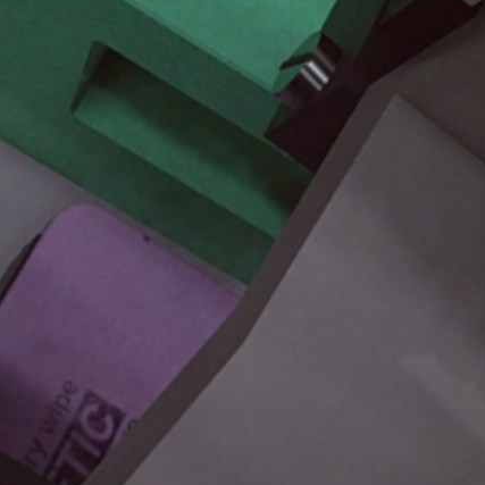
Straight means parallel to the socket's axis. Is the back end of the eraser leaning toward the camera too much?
Yes

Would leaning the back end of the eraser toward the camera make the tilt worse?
Yes

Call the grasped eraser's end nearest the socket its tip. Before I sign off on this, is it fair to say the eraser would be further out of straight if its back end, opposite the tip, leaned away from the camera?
No

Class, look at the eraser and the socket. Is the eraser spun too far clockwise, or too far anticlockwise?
clockwise

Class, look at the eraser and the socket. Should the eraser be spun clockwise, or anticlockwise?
anticlockwise

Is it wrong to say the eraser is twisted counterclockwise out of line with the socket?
Yes

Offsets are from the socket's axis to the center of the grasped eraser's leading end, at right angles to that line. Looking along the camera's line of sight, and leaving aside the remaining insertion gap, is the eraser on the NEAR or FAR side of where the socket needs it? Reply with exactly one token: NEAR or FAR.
FAR
